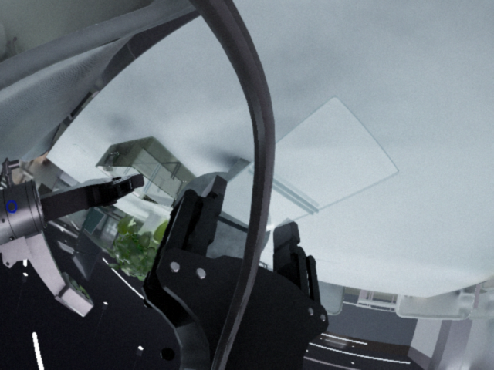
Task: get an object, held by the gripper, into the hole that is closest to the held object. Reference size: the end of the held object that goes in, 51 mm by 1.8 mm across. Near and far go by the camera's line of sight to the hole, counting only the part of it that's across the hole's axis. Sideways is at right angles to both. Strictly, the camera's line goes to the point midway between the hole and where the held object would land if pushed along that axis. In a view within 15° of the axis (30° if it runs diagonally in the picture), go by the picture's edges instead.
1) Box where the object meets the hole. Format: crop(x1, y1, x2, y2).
crop(150, 100, 420, 370)
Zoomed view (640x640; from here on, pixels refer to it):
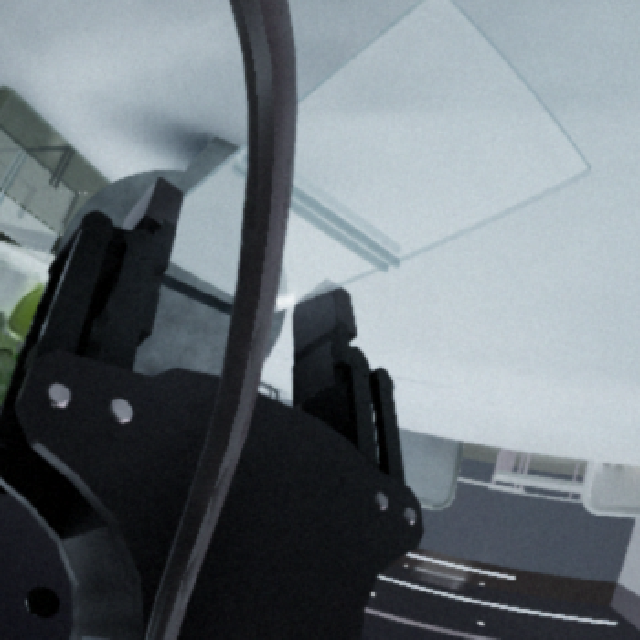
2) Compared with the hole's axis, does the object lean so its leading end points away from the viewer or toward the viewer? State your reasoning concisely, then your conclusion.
If it were straight, the object would be seen about 19° from end-on
It's seen about 35° from end-on
Its tail end leans 35 - 19 = 16° away from the viewer, so its leading end points toward the viewer
So: toward
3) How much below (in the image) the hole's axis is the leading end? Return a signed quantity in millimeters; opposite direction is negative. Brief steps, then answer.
Leading end at [204, 278], hole at [176, 285]
Gap along the axis ≈ 33.8 mm
Pushed straight in, it lands at [179, 291]
Its miss has a component of 6.7 px toward the bottom of the picture
Scale that way ≈ 2.66 px/mm
Offset = 6.7 / 2.66 = 2.5 mm
So: +2.5
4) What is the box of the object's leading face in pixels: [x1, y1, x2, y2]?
[134, 236, 267, 315]
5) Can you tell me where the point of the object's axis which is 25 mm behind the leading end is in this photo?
[250, 253]
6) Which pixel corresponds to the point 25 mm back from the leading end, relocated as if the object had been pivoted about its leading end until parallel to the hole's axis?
[231, 264]
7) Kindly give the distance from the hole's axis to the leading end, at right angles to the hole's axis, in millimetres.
2.5
